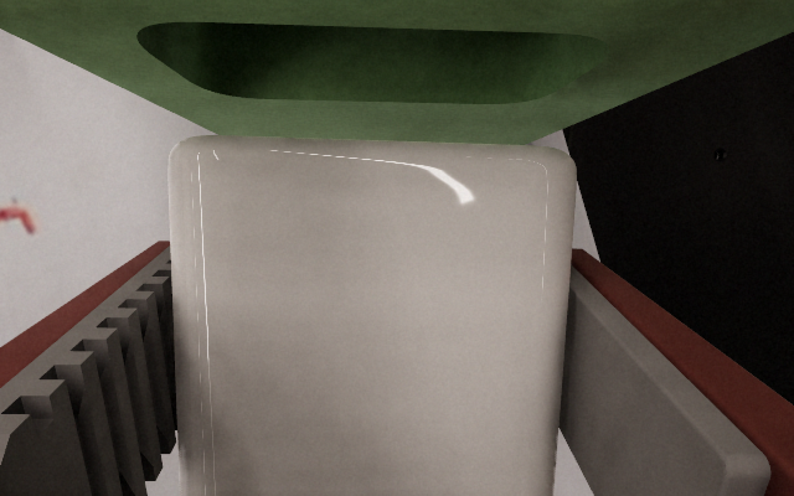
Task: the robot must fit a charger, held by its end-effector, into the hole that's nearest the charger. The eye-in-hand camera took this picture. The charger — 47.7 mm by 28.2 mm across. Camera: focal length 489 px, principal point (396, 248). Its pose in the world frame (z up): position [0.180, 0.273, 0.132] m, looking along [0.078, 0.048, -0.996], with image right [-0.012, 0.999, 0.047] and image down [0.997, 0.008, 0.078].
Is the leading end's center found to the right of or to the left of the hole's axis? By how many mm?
0.1 mm left

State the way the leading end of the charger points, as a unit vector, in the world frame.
[-1.00, 0.01, 0.05]

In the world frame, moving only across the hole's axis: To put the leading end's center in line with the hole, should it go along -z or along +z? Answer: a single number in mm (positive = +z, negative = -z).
0.7

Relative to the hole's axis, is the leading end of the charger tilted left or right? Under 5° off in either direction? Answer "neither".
neither

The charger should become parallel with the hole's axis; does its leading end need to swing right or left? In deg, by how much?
1° left

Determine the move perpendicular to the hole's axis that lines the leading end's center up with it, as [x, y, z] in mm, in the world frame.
[0.0, 0.1, 0.7]

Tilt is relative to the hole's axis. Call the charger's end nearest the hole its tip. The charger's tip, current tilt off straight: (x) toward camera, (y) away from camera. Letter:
x

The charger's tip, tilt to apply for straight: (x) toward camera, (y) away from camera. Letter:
y

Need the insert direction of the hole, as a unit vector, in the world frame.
[-1.00, 0.00, 0.00]

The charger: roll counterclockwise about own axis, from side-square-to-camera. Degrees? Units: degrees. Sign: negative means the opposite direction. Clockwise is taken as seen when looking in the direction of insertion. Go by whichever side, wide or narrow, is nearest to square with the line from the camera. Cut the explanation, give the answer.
-3

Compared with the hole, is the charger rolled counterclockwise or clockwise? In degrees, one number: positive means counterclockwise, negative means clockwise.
-2
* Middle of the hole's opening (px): (377, 74)
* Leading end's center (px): (376, 147)
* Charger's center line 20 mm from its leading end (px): (373, 296)
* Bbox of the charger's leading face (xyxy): [147, 130, 599, 157]
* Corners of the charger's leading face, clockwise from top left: (147, 130), (599, 145), (516, 157), (220, 148)
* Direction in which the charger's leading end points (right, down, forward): [0.02, -0.99, -0.13]
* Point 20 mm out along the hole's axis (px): (376, 230)
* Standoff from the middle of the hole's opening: 9.1 mm
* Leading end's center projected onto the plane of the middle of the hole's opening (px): (377, 75)
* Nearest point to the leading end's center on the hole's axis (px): (377, 146)
